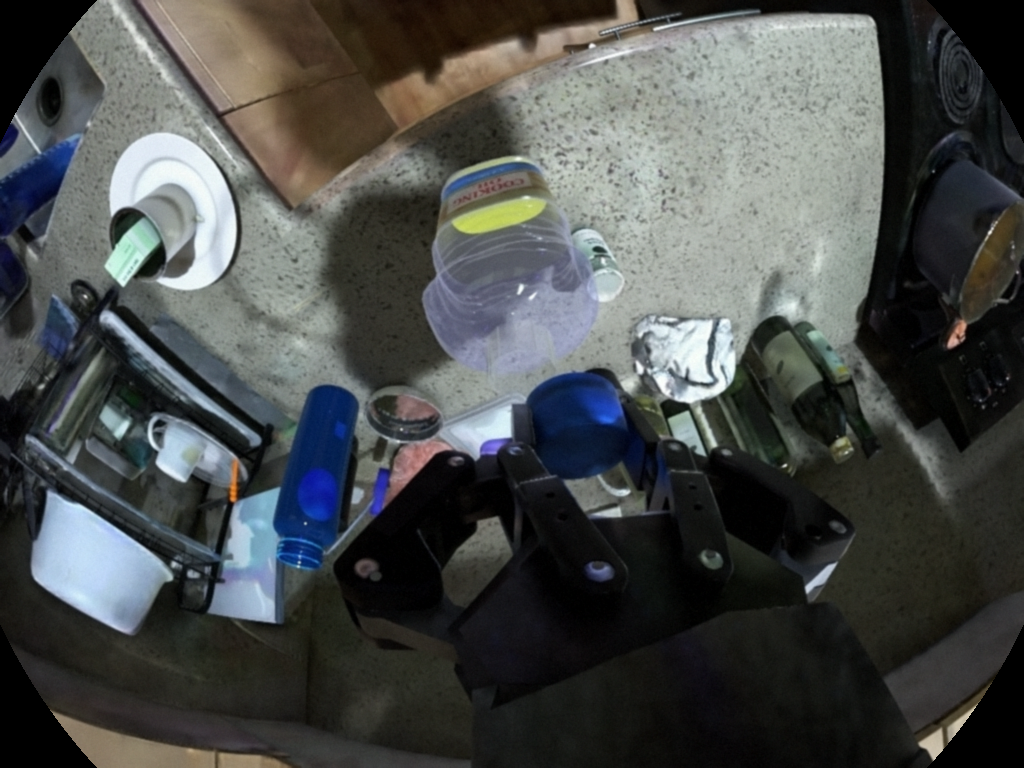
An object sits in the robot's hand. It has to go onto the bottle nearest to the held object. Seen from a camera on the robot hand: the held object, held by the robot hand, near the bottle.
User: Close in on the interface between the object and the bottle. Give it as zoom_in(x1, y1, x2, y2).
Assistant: zoom_in(470, 290, 700, 520)
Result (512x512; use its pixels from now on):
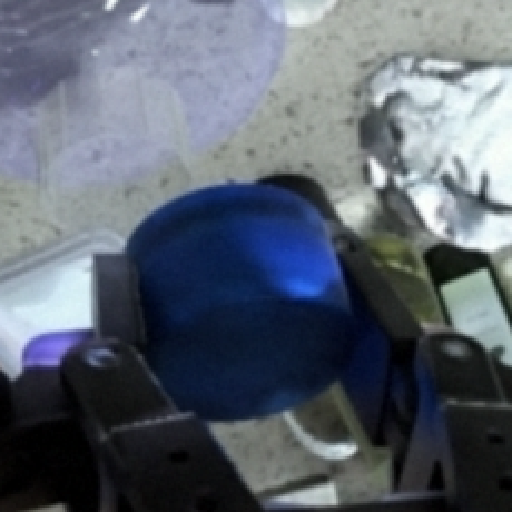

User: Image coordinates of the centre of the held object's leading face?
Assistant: (224, 254)

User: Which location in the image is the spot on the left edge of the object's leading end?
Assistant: (120, 270)

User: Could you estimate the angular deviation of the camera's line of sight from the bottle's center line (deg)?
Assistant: 47 degrees

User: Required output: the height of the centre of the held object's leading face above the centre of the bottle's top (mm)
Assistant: 28.1 mm

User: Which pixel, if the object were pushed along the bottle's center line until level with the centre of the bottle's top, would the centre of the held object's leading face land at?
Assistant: (203, 155)

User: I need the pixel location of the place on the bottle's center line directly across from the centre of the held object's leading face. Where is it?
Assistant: (129, 290)

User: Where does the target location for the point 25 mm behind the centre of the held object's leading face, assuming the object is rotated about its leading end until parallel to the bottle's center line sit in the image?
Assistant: (247, 361)

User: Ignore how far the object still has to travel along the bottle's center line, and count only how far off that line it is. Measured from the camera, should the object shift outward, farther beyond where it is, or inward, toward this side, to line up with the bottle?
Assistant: Outward

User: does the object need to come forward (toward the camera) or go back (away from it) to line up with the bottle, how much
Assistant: back, 6.6 mm
